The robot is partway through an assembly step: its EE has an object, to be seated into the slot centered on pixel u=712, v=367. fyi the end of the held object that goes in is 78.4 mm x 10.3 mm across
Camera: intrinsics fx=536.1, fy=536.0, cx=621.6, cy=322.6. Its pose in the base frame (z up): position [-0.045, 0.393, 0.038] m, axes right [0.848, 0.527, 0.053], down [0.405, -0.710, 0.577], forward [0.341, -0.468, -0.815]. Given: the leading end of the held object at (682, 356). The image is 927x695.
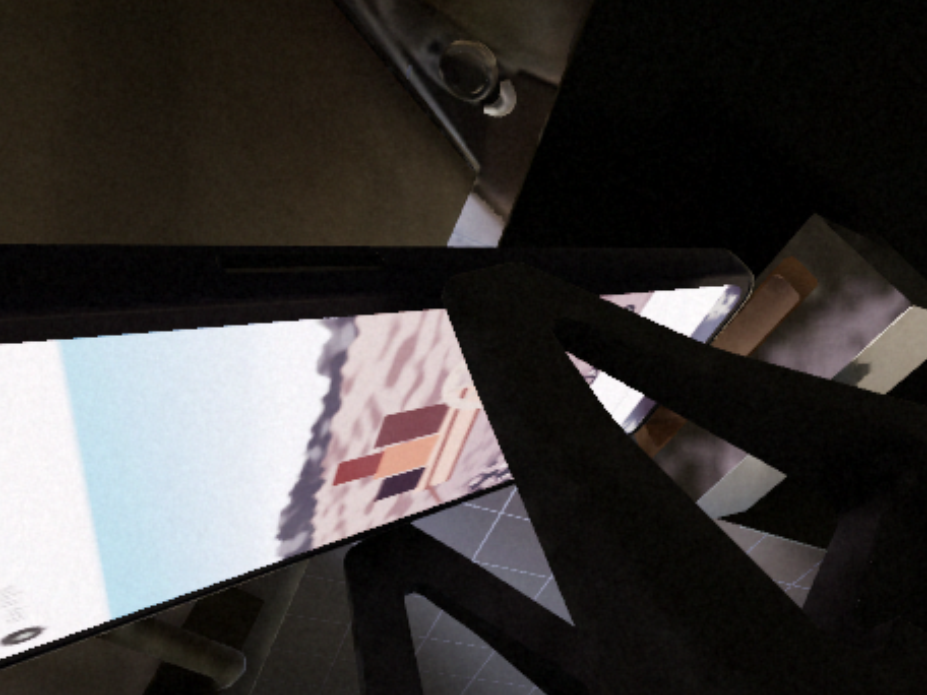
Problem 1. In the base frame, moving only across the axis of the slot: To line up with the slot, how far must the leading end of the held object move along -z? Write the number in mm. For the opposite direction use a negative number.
6.1
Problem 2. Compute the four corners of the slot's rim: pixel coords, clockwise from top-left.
(777, 270), (802, 297), (657, 449), (642, 422)
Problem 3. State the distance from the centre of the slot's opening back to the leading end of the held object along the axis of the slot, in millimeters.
31.0
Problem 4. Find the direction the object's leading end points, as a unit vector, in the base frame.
[0.80, 0.11, -0.59]
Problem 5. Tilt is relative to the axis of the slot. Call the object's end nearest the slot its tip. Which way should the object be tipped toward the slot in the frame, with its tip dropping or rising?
dropping
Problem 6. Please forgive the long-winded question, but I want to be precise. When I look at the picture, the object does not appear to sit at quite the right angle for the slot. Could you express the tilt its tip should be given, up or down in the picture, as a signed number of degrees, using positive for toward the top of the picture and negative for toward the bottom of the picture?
-11°
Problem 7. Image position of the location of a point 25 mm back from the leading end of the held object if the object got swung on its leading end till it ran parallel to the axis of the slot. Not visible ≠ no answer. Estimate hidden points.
(622, 351)
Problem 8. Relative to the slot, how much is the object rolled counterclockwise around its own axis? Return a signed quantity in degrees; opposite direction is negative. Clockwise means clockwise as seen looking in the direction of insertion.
-1
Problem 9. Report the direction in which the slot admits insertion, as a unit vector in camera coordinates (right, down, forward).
[0.73, 0.09, 0.68]
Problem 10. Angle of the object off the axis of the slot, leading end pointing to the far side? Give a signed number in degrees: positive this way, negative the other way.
2
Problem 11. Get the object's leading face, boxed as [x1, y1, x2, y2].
[625, 265, 757, 431]
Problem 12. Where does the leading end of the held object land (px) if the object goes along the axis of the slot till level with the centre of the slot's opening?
(742, 361)
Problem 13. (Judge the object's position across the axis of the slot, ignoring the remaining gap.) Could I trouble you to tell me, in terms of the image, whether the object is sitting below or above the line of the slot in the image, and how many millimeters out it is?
Above, 2.8 mm
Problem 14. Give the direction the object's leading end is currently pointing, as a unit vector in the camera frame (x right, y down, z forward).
[0.71, -0.10, 0.70]
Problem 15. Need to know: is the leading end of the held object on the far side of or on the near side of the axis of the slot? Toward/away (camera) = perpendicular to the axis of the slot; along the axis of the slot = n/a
Near side
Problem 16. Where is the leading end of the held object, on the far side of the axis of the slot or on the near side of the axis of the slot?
Near side
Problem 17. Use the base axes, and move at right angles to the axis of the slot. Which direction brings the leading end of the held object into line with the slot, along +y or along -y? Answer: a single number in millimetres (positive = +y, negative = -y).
-10.7
